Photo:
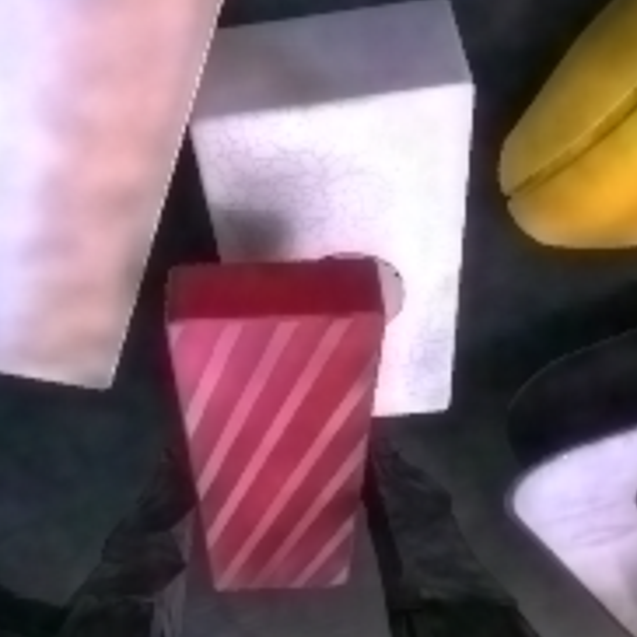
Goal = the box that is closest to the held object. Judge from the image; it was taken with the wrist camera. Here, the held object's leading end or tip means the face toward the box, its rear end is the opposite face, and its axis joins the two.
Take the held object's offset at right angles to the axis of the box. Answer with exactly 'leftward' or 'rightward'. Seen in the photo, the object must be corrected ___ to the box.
rightward
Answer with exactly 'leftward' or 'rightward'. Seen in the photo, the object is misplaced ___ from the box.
leftward
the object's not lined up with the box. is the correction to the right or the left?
to the right
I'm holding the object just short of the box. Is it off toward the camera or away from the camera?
It's off away from the camera.
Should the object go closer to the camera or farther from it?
Closer
